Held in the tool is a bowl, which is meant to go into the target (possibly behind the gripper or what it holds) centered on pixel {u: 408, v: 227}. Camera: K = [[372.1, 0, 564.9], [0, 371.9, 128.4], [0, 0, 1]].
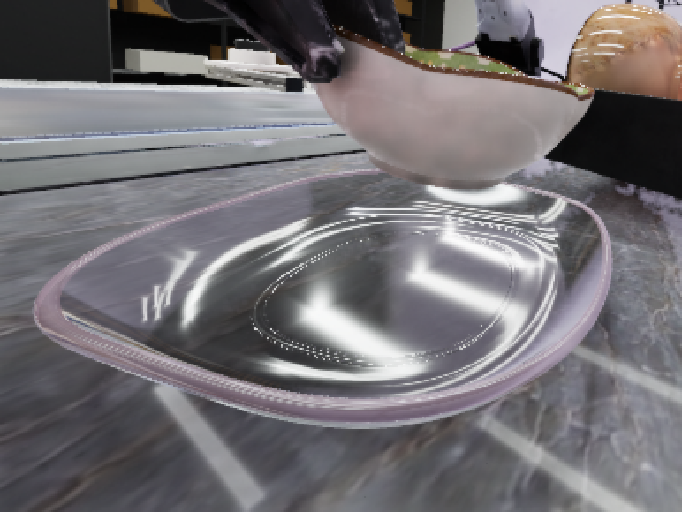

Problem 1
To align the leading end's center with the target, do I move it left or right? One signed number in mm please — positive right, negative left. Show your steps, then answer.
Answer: Leading end at [440, 163], target at [408, 227]
Gap along the axis ≈ 20.8 mm
Pushed straight in, it lands at [437, 216]
Its miss has a component of 29.1 px right
Scale that way ≈ 2.91 px/mm
Offset = 29.1 / 2.91 = 10.0 mm
Final answer: -10.0
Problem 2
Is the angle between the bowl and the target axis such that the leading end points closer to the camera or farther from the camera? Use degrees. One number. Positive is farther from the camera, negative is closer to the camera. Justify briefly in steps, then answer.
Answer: If it were straight, the bowl would be seen about 76° from end-on
It's seen about 72° from end-on
Its rear end leans 76 - 72 = 4° closer to the camera, so its leading end points farther from the camera
Final answer: 4
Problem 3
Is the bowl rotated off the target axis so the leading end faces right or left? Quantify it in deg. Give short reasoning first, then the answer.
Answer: Leading end at [440, 163]
30 mm back along its center line: [458, 86]
If it were straight, that would be at [445, 84]
The difference has a component of 12.3 px right
At about 2.85 px/mm, that's 12.3 / 2.85 = 4.3 mm
Its rear end leans asin(4.3 / 30) = 8° that way, so its leading end points left
Final answer: Left, 8°
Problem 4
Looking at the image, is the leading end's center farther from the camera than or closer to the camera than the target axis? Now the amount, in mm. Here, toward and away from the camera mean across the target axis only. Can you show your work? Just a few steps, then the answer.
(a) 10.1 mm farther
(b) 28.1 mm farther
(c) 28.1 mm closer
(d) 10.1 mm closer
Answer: Leading end at [440, 163], target at [408, 227]
Gap along the axis ≈ 20.8 mm
Pushed straight in, it lands at [437, 216]
Its miss has a component of 10.6 px farther from the camera
Scale that way ≈ 1.05 px/mm
Offset = 10.6 / 1.05 = 10.1 mm
Final answer: a
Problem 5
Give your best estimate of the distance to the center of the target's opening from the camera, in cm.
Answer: 14.6 cm
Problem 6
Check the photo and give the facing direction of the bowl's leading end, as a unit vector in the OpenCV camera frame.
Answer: [-0.26, 0.95, 0.15]
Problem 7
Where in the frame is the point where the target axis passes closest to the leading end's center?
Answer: [410, 170]
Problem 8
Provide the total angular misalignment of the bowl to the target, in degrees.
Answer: 9°
